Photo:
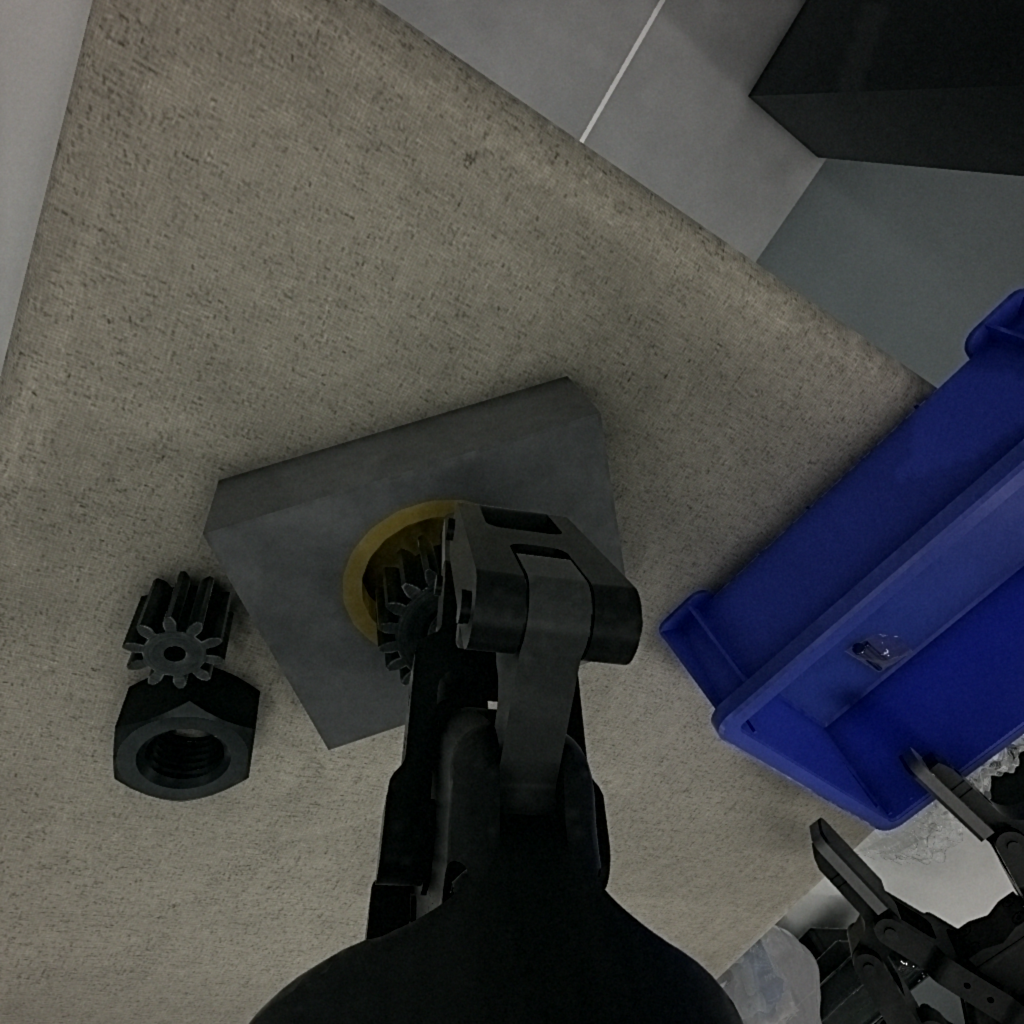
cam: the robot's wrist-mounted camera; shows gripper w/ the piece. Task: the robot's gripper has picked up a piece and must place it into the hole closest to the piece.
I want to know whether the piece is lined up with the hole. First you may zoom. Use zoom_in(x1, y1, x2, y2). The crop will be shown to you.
zoom_in(310, 430, 590, 710)
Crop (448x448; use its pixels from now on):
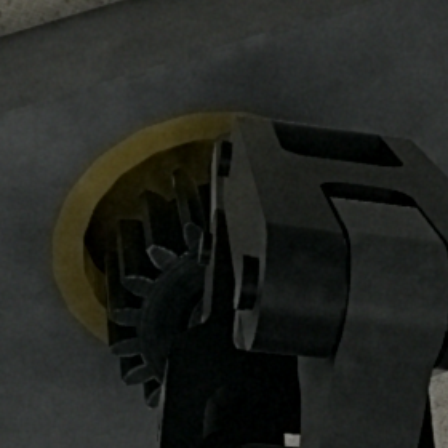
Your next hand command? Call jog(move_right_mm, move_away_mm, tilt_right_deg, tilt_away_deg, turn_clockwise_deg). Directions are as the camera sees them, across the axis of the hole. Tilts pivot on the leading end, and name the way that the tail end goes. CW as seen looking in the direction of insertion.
jog(-2.9, -3.1, 0, 4, 0)
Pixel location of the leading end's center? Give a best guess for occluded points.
(231, 264)
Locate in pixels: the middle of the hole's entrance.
(211, 246)
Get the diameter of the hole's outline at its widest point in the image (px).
255 px
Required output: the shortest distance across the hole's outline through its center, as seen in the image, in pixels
201 px
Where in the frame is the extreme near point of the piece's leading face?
(204, 158)
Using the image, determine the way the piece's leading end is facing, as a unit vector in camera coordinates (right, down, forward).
[-0.22, -0.44, 0.87]
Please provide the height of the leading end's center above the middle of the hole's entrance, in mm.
3.3 mm
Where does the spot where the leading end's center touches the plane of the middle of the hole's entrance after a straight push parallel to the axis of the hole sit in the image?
(228, 255)
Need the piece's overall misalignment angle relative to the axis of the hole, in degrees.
4 deg
